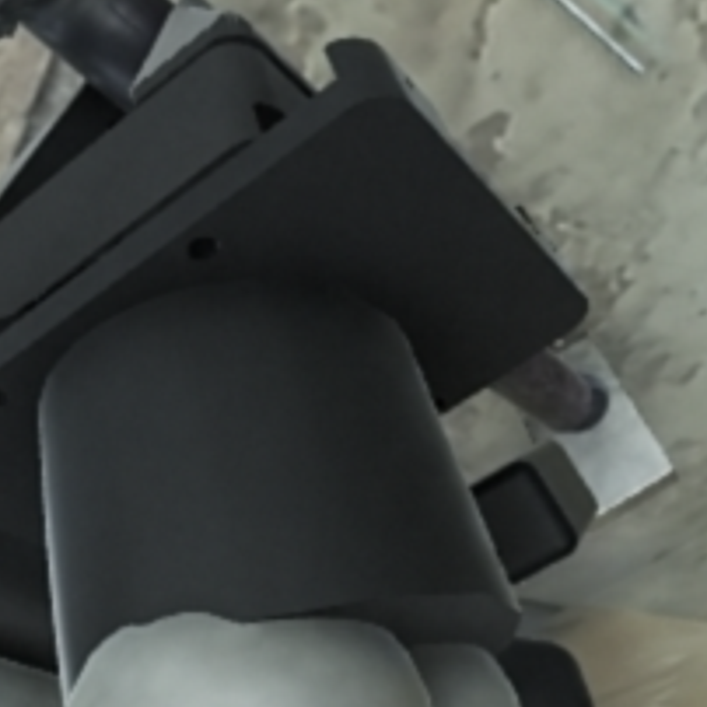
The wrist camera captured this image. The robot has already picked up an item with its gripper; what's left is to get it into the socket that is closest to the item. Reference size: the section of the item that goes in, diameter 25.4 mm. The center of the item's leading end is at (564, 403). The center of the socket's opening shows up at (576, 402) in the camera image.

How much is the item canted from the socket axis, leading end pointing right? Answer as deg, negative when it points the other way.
9
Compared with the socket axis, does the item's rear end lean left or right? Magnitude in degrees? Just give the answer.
Left, 9°
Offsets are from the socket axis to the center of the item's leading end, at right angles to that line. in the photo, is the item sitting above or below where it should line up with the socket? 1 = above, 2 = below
2
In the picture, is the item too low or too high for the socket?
It's too low in the picture.
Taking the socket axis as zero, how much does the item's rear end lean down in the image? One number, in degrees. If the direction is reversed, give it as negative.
-3
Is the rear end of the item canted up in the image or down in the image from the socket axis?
Up
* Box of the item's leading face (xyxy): [535, 375, 593, 433]
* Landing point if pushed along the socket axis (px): (569, 411)
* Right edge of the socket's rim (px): (607, 396)
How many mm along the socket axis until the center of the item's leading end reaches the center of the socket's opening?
Can't tell exactly from this far: about 0 to 21 mm. A closer look would help.
